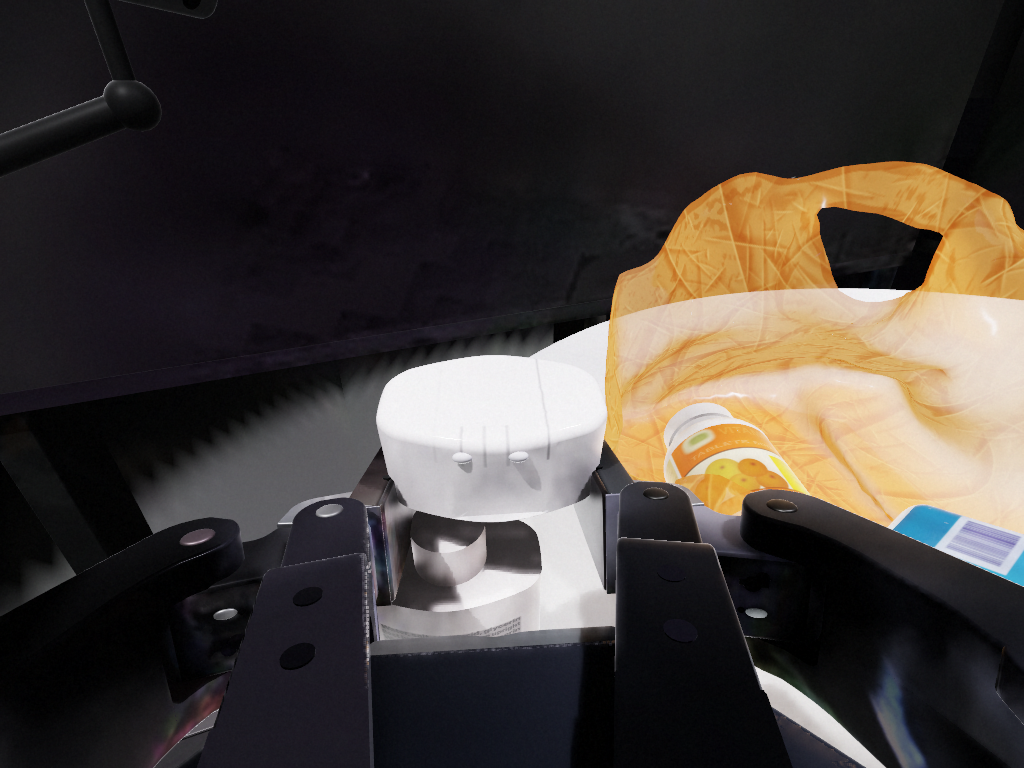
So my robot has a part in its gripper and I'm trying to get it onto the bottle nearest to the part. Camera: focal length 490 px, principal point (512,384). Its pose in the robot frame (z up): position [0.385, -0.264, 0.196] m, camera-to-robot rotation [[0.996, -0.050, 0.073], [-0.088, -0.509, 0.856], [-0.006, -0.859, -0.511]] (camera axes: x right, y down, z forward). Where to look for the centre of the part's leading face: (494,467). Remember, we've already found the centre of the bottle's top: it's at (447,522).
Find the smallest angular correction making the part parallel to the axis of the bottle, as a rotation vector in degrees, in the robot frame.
[-5, 0, 0]

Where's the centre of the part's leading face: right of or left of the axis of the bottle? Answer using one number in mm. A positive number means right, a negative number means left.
11.8

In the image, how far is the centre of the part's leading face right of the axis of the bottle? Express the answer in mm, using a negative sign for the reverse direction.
11.8

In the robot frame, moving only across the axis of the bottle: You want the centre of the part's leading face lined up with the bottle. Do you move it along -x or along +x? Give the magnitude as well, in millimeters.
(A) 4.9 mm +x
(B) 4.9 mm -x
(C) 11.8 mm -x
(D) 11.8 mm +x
C

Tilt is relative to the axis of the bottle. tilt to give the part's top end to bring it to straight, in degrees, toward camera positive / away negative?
-5°

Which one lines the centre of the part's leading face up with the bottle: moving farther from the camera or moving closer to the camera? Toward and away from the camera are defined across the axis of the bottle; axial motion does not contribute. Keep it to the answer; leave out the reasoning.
Closer

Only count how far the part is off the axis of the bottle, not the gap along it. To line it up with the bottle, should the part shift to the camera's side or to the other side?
the camera's side
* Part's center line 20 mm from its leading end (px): (492,397)
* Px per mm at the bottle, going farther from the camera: 3.1
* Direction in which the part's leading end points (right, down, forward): [0.00, 0.81, 0.58]
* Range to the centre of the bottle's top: 12.3 cm

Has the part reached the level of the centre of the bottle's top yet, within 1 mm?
No
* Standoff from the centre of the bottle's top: 14.7 mm
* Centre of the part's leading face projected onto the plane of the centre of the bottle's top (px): (495,514)
